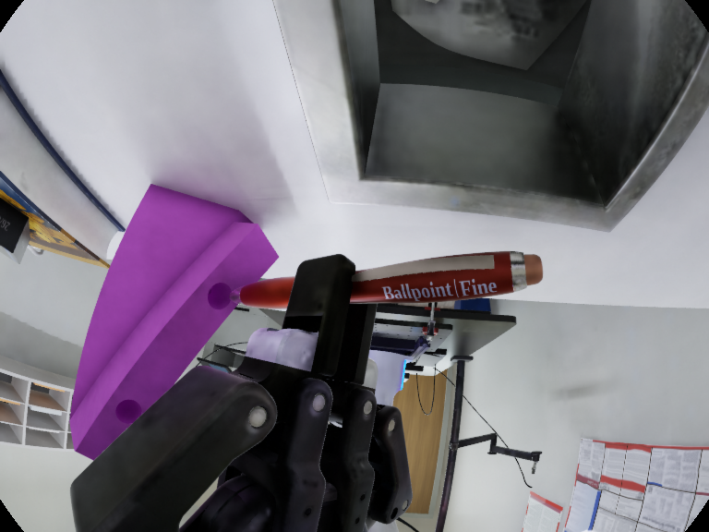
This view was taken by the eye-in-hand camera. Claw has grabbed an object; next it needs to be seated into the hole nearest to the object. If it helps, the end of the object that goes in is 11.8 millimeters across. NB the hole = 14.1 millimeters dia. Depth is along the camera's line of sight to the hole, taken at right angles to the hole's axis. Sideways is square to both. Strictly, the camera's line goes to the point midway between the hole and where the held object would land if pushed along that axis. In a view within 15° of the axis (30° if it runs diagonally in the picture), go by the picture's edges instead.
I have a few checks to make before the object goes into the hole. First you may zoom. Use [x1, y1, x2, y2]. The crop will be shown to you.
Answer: [190, 240, 300, 350]
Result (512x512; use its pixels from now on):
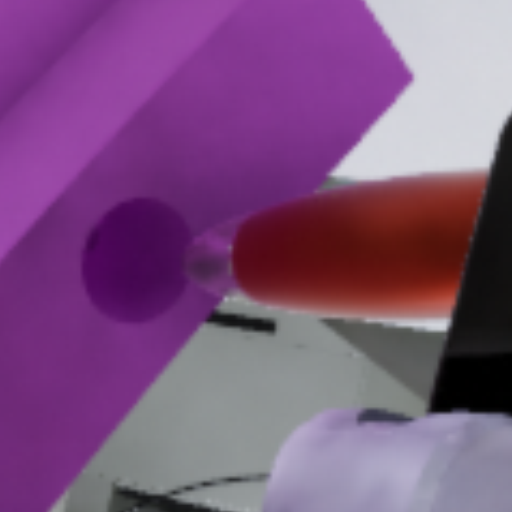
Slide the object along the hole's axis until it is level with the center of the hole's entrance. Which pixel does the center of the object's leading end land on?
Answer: (186, 259)
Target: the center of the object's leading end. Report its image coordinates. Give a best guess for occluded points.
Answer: (194, 262)
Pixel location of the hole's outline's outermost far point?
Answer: (187, 285)
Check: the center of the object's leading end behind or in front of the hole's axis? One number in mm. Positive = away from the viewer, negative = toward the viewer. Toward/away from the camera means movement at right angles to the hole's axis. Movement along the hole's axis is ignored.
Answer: +5.6
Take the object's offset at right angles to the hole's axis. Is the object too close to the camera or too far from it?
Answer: Too far
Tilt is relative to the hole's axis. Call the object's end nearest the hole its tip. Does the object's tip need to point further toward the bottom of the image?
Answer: No
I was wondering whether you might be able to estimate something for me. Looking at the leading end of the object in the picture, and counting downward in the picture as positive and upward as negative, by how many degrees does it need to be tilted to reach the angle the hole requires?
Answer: -14°
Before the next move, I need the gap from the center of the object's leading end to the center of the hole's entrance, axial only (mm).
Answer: 1.7
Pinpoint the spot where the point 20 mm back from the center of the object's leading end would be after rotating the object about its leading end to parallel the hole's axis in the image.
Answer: (292, 309)
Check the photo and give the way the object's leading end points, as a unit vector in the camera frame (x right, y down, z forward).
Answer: [-0.82, 0.11, 0.56]
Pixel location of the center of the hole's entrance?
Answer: (138, 261)
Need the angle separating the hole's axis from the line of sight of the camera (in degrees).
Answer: 31
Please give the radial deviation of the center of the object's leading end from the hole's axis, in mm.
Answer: 6.1
